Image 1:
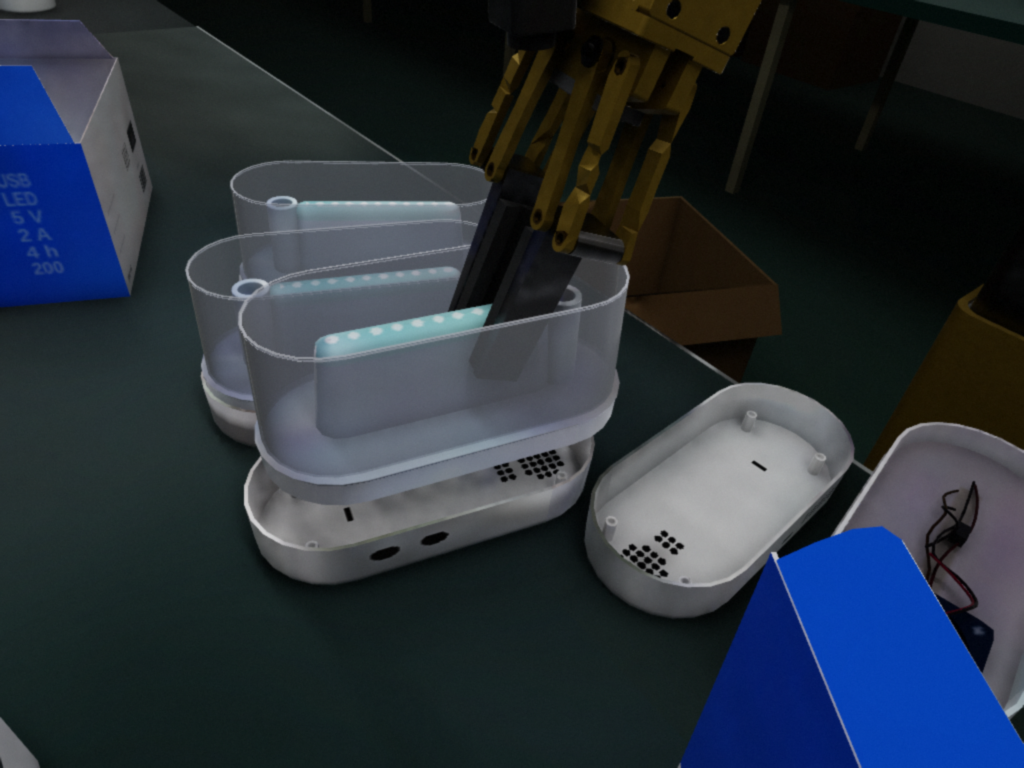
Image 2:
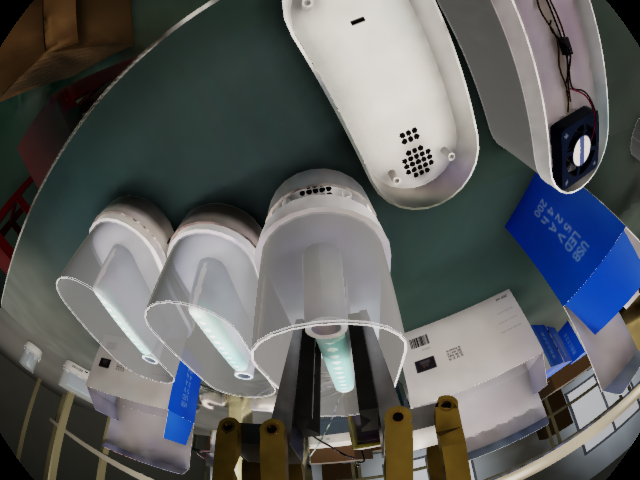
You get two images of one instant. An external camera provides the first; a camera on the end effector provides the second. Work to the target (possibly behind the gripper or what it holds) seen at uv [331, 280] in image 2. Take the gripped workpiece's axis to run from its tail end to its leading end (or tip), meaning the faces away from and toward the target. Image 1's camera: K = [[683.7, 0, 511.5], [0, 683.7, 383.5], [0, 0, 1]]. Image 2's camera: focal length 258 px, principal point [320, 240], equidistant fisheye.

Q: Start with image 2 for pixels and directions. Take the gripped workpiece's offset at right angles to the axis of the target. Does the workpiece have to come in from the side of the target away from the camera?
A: No
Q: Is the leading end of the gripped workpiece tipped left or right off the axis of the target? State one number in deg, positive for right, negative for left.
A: +0.9
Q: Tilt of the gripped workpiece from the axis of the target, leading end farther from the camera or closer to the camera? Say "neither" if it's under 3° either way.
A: neither
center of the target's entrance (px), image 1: [430, 456]
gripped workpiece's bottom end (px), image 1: [448, 418]
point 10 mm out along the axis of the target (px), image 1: [430, 442]
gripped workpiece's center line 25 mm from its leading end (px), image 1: [448, 379]
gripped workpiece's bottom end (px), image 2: [332, 295]
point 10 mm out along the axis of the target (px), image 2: [332, 289]
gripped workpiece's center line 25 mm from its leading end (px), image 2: [334, 324]
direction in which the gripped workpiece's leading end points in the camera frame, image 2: [-0.04, -0.65, 0.76]
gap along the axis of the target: 23.6 mm
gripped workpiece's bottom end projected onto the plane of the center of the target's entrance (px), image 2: [329, 273]
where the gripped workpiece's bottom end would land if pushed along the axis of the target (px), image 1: [447, 452]
